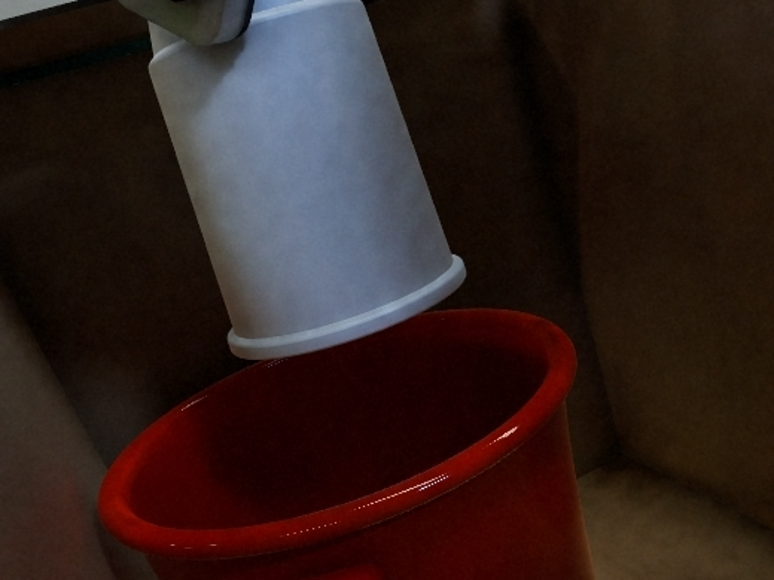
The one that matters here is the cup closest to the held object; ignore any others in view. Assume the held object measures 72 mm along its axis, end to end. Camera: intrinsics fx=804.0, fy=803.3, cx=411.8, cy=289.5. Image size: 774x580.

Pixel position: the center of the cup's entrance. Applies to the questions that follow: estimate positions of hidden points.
[335, 397]
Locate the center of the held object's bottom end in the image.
[351, 314]
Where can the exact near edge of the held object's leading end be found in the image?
[364, 343]
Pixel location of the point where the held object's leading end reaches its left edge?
[233, 354]
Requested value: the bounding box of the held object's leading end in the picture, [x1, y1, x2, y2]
[233, 271, 468, 366]
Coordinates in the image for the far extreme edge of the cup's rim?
[321, 340]
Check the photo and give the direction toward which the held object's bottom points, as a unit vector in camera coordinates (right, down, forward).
[0.29, 0.93, 0.22]
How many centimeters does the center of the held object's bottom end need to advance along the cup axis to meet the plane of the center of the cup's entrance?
1.43 cm
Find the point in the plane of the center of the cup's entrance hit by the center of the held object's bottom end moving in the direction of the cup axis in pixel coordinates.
[373, 383]
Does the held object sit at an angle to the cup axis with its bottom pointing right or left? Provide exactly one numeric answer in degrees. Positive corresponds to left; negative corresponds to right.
-1
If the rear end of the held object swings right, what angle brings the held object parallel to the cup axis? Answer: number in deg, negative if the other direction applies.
1
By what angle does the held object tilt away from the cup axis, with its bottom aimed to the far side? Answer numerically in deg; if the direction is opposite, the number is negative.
-1
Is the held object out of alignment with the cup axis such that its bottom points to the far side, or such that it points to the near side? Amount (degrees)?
1° to the near side
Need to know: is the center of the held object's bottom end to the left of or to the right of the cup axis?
Right
